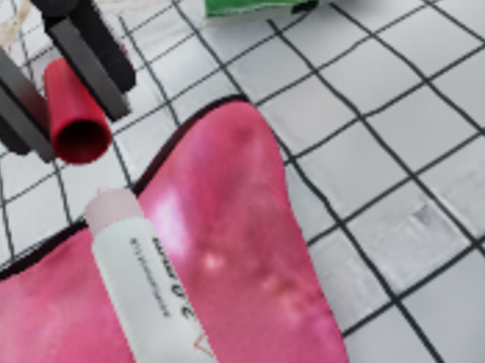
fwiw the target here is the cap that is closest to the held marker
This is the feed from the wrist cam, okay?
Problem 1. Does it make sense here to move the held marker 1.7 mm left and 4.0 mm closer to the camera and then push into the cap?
Not yet. That move goes the wrong way. Tilt the held marker's back end 5.1° left and 14.4° closer to the camera, pivoting on its leading end. Shift the held marker 1.7 mm left and 4.0 mm farther from the camera. Then guide it straight in.

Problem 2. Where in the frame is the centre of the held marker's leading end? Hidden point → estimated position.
(101, 186)

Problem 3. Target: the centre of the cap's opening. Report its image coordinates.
(82, 141)

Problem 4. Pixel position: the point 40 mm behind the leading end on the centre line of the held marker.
(163, 331)

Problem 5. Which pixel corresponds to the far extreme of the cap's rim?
(87, 161)

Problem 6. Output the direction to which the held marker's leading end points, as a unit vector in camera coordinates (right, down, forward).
[-0.40, -0.75, 0.53]

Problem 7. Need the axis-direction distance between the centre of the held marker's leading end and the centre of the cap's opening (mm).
25.1 mm

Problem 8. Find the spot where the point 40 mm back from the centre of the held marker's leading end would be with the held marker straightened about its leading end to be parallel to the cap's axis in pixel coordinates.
(139, 312)

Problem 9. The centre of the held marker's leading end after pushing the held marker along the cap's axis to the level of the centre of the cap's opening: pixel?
(84, 128)
